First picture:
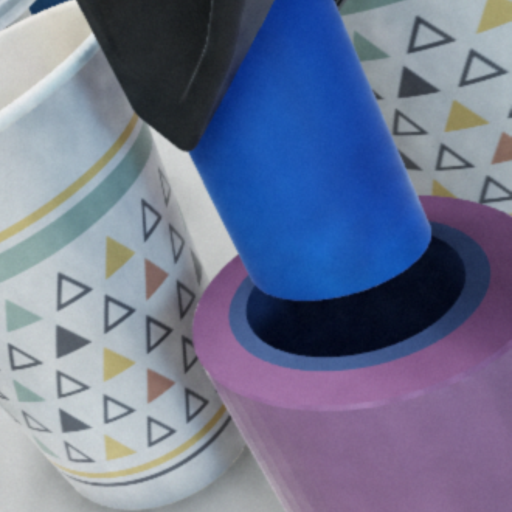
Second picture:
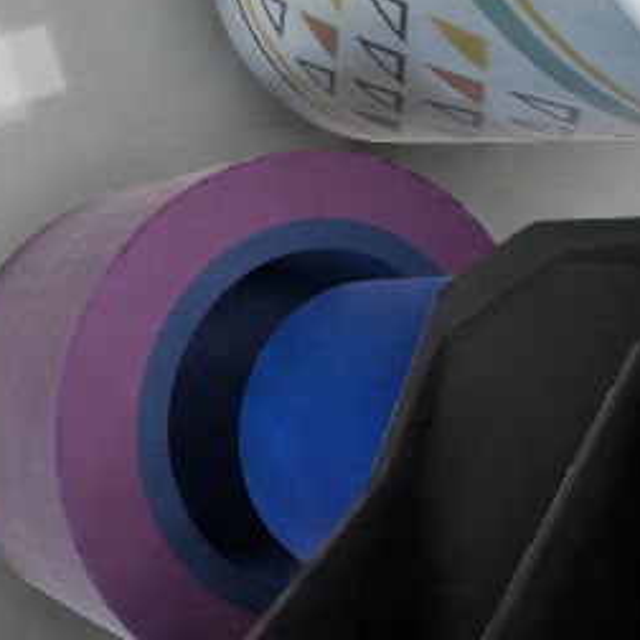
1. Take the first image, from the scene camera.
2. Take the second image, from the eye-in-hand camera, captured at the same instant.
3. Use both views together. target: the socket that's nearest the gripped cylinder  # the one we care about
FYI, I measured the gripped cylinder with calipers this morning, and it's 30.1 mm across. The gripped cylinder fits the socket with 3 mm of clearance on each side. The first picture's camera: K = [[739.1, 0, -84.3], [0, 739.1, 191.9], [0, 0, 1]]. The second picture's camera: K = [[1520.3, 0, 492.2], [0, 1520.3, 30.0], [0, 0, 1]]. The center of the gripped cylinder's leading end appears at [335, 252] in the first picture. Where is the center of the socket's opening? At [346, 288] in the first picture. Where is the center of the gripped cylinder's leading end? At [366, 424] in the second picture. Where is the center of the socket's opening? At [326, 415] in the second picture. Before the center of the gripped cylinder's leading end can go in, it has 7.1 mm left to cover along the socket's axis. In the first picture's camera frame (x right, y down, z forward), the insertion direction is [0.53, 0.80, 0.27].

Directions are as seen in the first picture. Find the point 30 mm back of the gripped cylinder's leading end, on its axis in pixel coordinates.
[270, 108]

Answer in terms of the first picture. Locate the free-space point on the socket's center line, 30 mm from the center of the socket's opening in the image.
[282, 153]

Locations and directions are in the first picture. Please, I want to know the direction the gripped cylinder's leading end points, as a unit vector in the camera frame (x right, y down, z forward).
[0.50, 0.84, 0.22]

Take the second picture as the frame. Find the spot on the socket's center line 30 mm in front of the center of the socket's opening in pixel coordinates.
[459, 430]

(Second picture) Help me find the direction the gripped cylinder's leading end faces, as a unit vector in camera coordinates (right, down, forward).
[-0.56, 0.15, 0.81]

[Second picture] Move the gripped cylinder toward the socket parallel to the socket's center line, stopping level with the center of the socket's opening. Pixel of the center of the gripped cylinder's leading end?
[338, 421]

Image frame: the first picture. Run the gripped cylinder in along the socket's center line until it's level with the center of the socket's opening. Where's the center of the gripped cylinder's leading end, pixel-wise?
[350, 282]

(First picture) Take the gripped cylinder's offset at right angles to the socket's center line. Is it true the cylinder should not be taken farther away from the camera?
Yes

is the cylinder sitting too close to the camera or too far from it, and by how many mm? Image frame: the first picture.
too far from the camera, 1.4 mm

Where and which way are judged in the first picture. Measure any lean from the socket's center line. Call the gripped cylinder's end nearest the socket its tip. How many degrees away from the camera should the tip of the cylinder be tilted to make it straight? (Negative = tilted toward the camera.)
3.9°

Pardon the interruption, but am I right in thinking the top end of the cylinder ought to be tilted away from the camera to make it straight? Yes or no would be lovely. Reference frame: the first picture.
No

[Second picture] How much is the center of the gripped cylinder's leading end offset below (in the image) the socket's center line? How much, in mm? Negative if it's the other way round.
0.5
